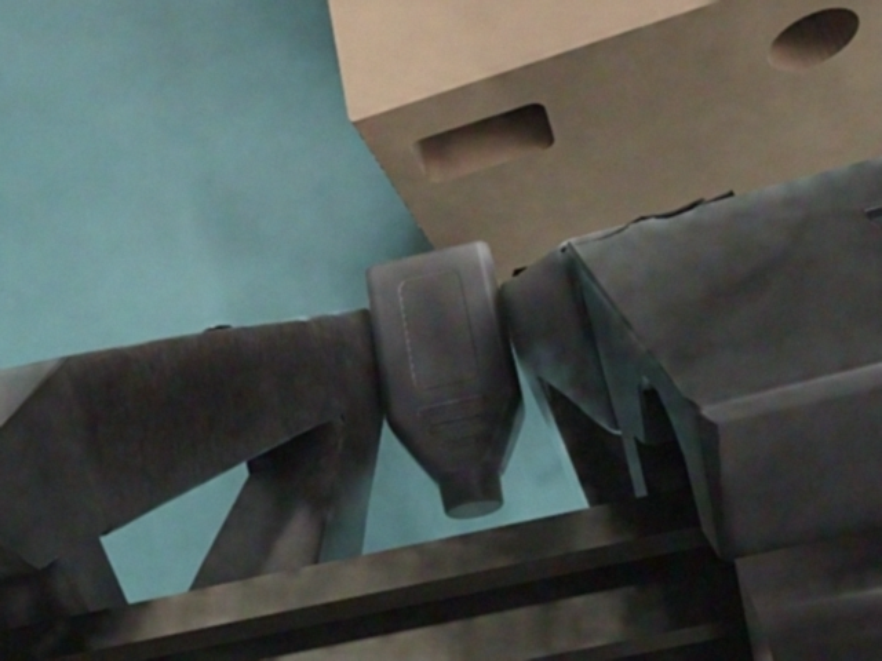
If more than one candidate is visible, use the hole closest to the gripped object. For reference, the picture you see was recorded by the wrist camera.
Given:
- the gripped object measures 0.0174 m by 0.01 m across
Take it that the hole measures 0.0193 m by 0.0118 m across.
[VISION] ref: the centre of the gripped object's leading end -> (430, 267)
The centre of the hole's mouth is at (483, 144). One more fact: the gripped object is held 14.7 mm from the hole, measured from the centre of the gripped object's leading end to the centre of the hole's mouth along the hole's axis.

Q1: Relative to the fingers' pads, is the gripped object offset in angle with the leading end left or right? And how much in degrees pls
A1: 0°
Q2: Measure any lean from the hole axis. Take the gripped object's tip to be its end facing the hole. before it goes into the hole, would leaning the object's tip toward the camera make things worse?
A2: no
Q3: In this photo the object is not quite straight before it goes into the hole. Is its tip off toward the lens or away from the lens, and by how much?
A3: Away from the lens, 4°
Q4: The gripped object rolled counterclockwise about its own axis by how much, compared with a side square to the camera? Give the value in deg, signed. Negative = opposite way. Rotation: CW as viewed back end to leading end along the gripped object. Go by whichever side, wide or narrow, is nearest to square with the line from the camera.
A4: 5
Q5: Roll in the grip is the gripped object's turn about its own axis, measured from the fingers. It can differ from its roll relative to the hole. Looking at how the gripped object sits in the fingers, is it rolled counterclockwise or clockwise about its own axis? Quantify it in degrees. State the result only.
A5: 1° clockwise
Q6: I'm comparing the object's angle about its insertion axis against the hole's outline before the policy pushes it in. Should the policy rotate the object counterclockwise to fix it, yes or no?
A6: Yes.
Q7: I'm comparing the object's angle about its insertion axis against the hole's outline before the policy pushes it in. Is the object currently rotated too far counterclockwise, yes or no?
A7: No.
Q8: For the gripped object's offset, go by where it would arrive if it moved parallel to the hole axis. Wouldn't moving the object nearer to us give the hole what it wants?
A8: Yes
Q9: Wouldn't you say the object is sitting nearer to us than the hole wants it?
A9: No
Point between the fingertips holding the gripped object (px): (440, 329)
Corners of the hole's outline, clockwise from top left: (406, 143), (542, 99), (556, 146), (430, 185)
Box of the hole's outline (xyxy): [406, 99, 556, 185]
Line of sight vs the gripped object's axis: 59°
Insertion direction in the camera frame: [-0.18, -0.90, 0.40]
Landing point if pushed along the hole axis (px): (412, 179)
